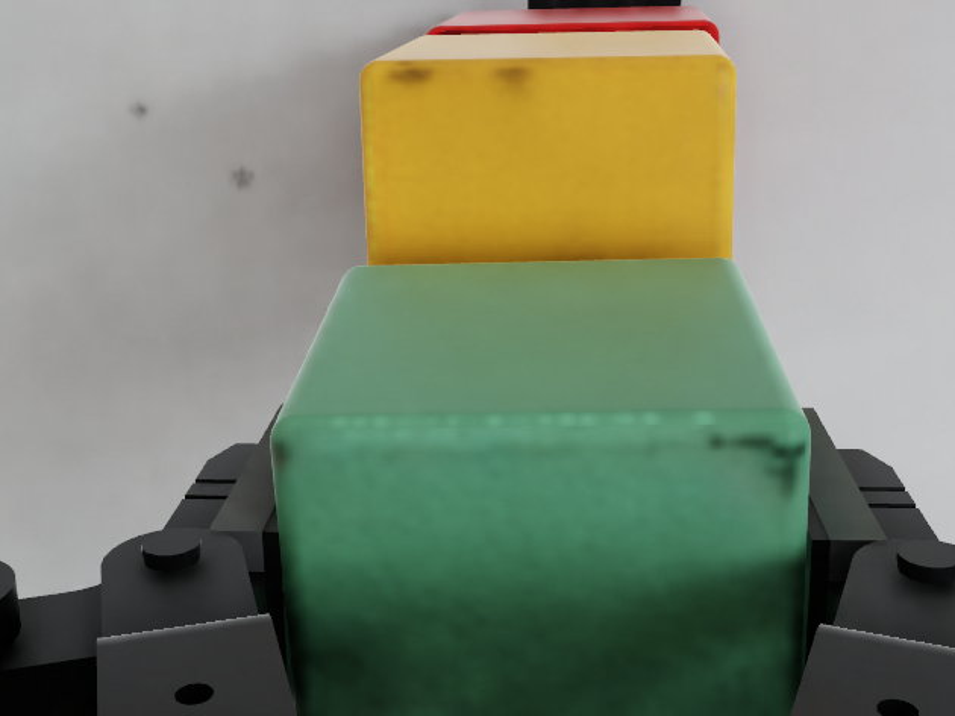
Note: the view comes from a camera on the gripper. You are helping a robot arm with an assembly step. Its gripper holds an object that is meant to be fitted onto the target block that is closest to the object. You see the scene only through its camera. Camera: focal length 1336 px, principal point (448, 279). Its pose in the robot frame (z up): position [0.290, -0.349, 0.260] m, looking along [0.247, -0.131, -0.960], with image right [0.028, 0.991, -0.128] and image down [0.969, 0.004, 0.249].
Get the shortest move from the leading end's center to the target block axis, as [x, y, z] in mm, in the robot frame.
[-22.4, -0.1, 0.0]

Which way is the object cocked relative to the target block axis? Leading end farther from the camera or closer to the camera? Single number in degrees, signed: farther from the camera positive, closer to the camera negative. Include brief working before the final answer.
If it were straight, the object would be seen about 21° from end-on
It's seen about 25° from end-on
Its back end leans 25 - 21 = 4° farther from the camera, so its leading end points closer to the camera
Answer: -4

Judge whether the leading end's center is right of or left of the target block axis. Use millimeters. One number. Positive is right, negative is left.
4.5

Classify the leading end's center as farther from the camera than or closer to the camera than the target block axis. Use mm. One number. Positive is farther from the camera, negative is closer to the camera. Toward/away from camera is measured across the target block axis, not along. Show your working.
Leading end at (543, 438), target block at (545, 246)
Gap along the axis ≈ 9.2 mm
Pushed straight on, it lands at (547, 412)
Its miss has a component of 162.1 px farther from the camera
Scale that way ≈ 7.4 px/mm
Offset = 162.1 / 7.4 = 21.9 mm
Answer: 21.9

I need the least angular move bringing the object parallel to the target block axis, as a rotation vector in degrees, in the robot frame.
[3, -4, 0]

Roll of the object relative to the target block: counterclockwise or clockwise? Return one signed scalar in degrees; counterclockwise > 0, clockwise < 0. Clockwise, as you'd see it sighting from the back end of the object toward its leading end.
1

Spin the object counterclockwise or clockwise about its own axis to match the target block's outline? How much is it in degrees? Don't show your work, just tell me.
1 degree clockwise

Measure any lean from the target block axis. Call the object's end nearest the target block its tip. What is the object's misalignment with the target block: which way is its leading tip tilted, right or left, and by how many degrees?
Left, 4 degrees

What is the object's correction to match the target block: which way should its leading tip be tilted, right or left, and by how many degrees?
Right, 4 degrees

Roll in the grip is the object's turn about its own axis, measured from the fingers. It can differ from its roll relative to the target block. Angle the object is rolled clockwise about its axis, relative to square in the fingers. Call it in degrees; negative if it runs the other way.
-1

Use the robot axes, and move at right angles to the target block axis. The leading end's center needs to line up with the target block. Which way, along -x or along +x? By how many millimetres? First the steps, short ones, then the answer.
Move right ≈ -4.5 mm, along [0.20, 0.98, 0.00]
Move farther from the camera ≈ -21.9 mm, along [0.98, -0.20, 0.00]
x: -4.5 × 0.2 + -21.9 × 0.98 = -22.4 mm
Answer: 22.4 mm -x

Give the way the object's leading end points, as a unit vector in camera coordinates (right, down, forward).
[0.07, -0.31, 0.95]

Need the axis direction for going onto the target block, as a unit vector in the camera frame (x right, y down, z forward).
[0.13, -0.25, 0.96]
